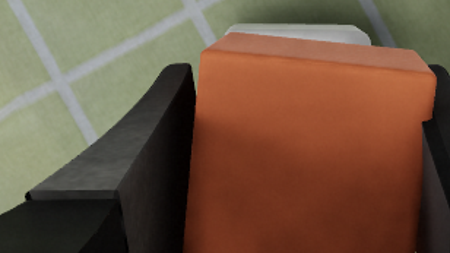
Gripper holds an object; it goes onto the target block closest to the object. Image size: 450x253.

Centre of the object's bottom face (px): (312, 133)
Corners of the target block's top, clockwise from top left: (224, 32), (370, 34), (367, 173), (222, 170)
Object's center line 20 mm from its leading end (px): (309, 156)
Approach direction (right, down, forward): [0.04, -0.08, 1.00]
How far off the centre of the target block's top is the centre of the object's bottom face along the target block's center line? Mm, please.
Unclear when looking along the axis: about 19 to 40 mm. A side view would settle it.
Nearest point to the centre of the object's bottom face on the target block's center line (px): (301, 128)
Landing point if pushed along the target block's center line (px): (304, 106)
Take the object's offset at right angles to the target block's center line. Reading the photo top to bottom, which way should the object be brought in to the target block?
Toward the top
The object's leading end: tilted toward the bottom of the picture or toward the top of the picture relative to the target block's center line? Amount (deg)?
Up, 1 degree
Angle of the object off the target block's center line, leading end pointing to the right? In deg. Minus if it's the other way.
4
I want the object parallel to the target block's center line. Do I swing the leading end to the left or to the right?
Left
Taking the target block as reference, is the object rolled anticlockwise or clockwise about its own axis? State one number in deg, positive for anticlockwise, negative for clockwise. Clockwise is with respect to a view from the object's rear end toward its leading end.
-5
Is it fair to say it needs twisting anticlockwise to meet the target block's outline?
Yes
